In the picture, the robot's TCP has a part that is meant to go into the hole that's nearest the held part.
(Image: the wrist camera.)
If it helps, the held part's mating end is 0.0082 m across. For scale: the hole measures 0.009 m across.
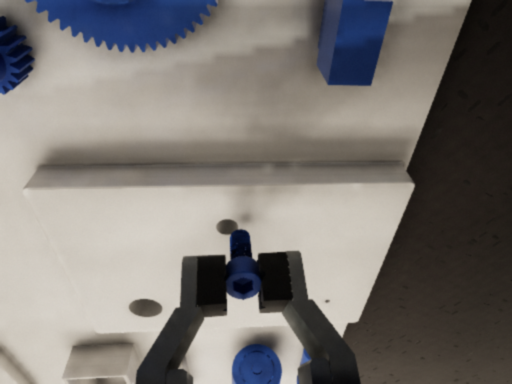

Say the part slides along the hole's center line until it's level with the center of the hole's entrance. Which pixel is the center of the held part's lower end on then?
[239, 227]

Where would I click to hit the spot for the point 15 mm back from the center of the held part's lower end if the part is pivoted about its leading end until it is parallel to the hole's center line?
[240, 266]

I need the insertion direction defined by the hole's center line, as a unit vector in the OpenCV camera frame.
[-0.06, -0.64, 0.77]

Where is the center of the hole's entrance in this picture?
[227, 227]

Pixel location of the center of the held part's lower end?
[239, 236]

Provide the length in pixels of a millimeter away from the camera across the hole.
1.7

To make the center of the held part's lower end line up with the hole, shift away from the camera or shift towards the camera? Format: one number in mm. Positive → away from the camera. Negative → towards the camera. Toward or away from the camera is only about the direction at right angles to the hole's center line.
-0.1

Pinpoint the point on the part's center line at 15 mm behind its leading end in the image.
[241, 260]

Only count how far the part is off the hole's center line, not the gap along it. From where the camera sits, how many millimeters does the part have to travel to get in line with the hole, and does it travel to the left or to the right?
5.2 mm, to the left

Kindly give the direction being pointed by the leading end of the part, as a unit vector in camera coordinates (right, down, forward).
[-0.08, -0.47, 0.88]

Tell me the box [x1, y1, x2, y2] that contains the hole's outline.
[216, 219, 237, 234]

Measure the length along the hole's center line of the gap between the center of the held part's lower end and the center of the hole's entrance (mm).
5.5 mm

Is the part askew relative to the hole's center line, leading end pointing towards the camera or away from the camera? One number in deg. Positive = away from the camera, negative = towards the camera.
11.9

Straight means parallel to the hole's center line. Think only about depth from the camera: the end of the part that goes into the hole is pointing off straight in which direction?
Away from the camera
